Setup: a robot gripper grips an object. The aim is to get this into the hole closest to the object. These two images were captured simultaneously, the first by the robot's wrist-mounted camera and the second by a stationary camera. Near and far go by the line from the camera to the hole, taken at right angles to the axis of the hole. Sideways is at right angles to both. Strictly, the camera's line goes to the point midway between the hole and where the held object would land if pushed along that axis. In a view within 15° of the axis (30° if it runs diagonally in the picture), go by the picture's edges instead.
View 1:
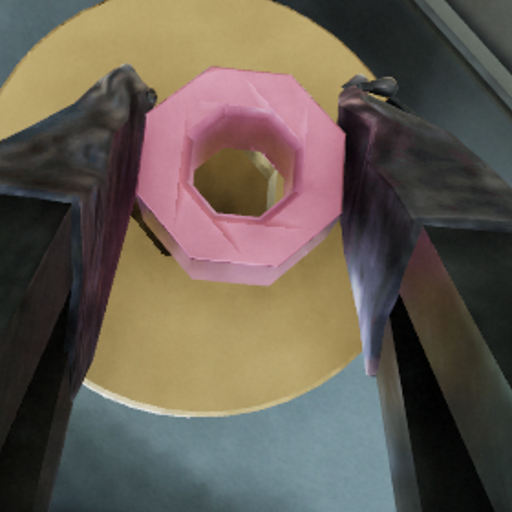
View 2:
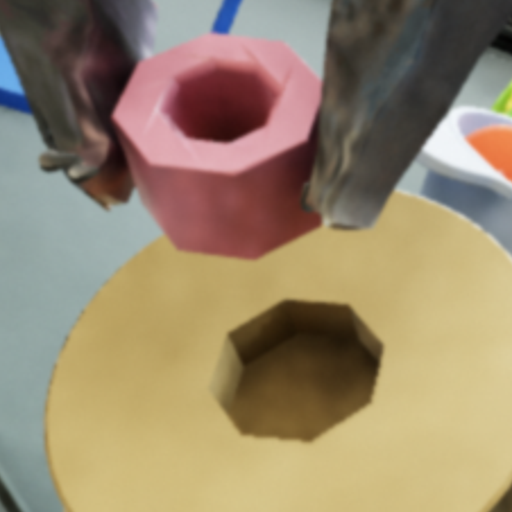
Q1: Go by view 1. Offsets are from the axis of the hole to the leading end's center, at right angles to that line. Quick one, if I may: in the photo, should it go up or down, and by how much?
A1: Up, 7.4 mm

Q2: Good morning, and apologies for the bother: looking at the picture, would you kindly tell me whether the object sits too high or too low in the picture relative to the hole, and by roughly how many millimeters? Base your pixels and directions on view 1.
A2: Too low, by 7.4 mm

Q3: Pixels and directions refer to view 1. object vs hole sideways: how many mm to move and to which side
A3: 2.0 mm, left

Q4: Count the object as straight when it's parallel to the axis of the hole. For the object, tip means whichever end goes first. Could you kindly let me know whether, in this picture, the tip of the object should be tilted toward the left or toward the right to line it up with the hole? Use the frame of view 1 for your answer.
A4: The tip should be tilted toward the left.

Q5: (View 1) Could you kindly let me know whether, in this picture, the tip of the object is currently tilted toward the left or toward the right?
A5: The tip is tilted toward the right.
